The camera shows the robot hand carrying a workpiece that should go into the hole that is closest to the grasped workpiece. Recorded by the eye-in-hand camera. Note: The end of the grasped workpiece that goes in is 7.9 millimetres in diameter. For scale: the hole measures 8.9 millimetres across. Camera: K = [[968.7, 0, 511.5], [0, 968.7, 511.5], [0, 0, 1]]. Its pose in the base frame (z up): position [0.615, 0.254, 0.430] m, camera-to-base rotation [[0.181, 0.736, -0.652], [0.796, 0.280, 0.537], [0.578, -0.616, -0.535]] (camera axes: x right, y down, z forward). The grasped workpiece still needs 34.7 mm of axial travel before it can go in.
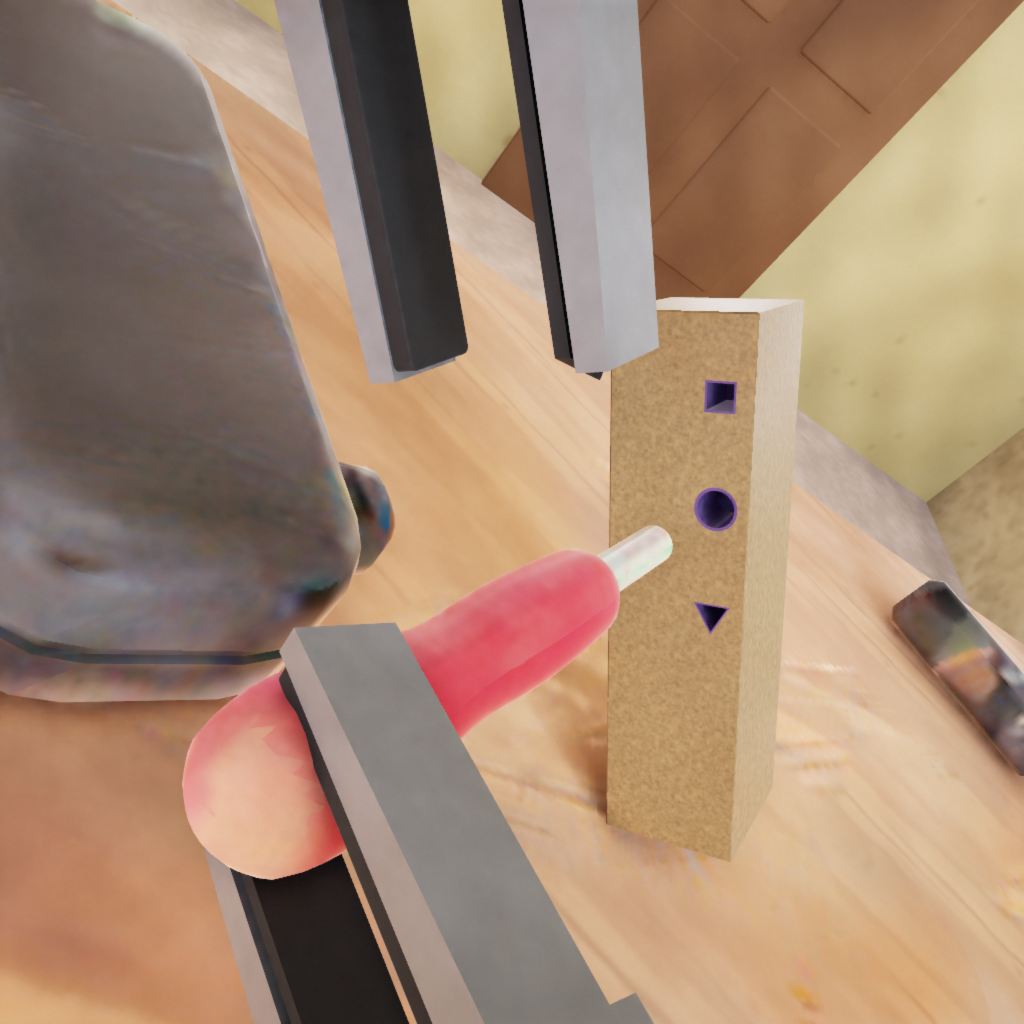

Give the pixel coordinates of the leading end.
(655, 543)

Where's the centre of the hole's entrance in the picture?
(715, 509)

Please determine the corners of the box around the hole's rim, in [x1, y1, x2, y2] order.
[697, 490, 734, 528]

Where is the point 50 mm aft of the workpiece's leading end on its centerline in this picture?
(529, 621)

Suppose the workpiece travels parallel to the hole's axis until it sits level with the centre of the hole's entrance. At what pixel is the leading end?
(711, 501)

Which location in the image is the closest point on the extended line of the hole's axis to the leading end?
(659, 552)

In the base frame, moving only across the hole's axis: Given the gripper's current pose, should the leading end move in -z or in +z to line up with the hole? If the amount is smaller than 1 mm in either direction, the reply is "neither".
neither

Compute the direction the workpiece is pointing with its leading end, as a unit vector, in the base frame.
[-0.61, 0.80, -0.01]

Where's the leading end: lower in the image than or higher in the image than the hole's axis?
higher

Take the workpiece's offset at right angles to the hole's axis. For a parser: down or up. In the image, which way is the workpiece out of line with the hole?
up

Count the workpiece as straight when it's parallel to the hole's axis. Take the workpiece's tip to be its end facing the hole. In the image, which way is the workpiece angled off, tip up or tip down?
Tip down

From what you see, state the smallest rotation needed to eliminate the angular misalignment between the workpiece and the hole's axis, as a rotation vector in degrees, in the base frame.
[0, 0, 2]

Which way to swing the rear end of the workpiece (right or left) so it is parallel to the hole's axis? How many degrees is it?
right, 1 degree

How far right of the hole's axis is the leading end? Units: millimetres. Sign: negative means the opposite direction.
-1

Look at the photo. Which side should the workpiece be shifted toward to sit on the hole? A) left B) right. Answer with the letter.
B
